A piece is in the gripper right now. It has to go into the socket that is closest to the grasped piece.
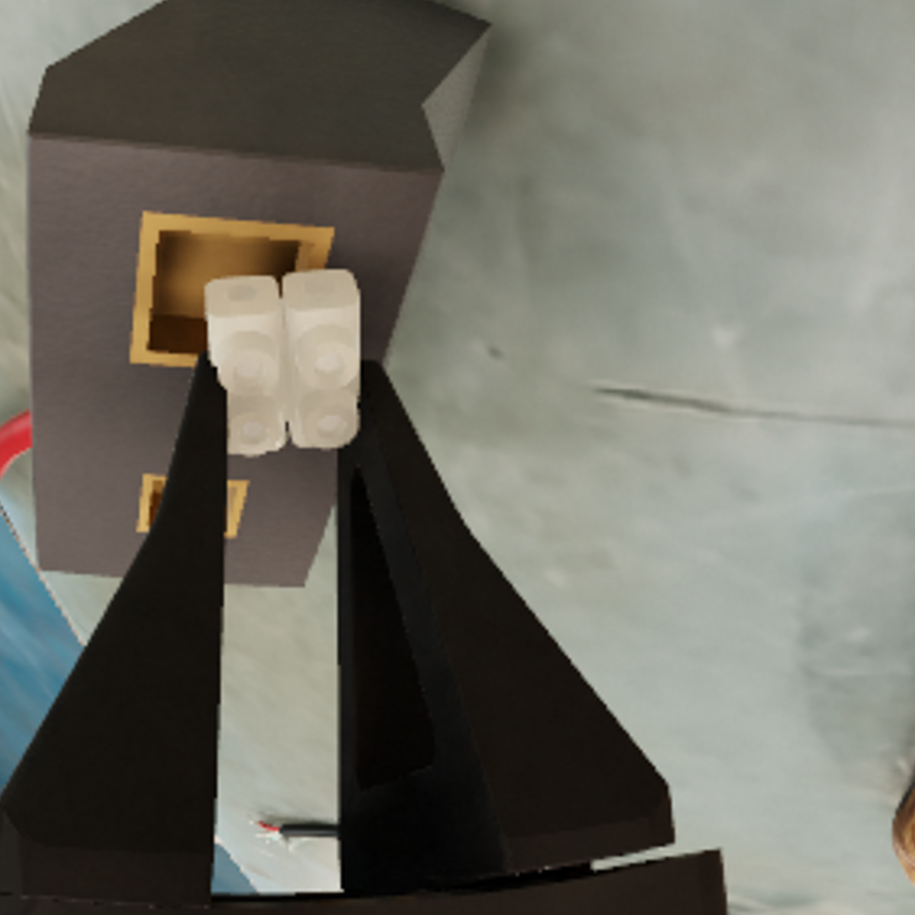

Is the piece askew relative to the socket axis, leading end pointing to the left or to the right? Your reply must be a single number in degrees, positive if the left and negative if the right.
+2
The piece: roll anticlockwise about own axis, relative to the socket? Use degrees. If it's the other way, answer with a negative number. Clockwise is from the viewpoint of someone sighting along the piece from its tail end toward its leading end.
+10
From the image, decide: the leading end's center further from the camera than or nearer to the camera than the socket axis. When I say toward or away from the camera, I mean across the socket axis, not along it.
further
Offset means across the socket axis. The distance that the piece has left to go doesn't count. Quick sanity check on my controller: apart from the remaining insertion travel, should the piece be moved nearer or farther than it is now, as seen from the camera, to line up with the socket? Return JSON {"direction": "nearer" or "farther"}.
{"direction": "nearer"}
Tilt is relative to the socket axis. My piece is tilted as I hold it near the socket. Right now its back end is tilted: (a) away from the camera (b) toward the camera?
b
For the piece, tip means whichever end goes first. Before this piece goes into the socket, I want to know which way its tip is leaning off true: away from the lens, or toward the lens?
Away from the lens
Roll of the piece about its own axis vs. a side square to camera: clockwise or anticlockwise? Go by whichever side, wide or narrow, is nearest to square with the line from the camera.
clockwise
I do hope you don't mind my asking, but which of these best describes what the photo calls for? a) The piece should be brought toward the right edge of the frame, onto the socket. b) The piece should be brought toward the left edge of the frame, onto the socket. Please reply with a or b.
b
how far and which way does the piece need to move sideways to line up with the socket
7.8 mm left
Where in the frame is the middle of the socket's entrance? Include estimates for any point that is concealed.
[226, 300]
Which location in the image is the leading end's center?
[281, 342]
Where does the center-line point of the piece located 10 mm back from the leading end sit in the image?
[287, 382]
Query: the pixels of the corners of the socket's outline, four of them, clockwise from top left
[158, 228], [314, 242], [286, 361], [146, 351]
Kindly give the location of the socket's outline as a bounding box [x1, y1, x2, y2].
[146, 228, 314, 361]
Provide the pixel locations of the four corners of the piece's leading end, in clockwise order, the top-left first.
[206, 279], [349, 267], [349, 399], [217, 411]
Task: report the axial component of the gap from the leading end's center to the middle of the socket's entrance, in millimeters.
4.6
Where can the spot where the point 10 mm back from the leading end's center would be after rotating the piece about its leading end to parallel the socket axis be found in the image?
[285, 393]
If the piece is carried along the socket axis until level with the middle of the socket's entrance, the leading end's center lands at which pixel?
[279, 321]
